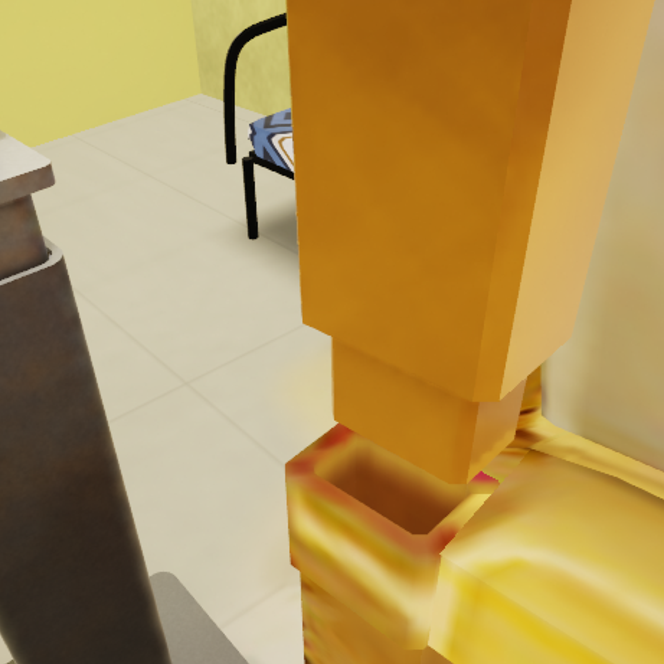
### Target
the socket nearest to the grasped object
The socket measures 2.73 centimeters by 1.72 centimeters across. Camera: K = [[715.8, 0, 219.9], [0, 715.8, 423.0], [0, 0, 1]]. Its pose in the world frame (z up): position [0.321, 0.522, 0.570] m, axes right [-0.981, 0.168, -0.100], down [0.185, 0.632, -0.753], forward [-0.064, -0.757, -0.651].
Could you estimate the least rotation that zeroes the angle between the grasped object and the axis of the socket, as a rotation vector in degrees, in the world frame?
[0, -1, 0]
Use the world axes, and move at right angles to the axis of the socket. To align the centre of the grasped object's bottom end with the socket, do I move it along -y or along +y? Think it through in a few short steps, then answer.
Move right ≈ -4.2 mm, along [-0.91, 0.41, 0.00]
Move to the far side ≈ 9.3 mm, along [-0.41, -0.91, 0.00]
y: -4.2 × 0.41 + 9.3 × -0.91 = -10.2 mm
Answer: -y
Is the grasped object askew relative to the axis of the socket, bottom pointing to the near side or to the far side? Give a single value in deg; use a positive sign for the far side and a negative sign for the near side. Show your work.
If it were straight, the grasped object would be seen about 49° from end-on
It's seen about 48° from end-on
Its top leans 49 - 48 = 1° to the near side, so its bottom points to the far side
Answer: +1
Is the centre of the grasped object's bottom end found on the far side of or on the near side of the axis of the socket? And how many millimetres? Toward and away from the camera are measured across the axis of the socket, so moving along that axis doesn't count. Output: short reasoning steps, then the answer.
Bottom at (419, 424), socket at (389, 478)
Gap along the axis ≈ 22.6 mm
Pushed straight in, it lands at (409, 517)
Its miss has a component of 35.8 px to the near side
Scale that way ≈ 3.86 px/mm
Offset = 35.8 / 3.86 = 9.3 mm
Answer: Near side, 9.3 mm
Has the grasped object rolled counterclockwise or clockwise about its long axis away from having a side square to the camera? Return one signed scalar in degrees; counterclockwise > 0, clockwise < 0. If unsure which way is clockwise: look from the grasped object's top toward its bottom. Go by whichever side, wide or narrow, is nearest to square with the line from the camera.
-33
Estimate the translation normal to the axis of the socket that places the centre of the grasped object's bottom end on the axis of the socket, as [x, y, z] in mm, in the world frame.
[0.1, -10.2, 0.0]
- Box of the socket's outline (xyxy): [306, 426, 476, 541]
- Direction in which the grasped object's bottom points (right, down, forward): [0.12, 0.75, 0.66]
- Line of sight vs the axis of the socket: 45 degrees
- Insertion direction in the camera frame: [0.10, 0.75, 0.65]
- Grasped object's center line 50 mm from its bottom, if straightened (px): (453, 104)
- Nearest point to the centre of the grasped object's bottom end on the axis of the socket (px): (396, 387)
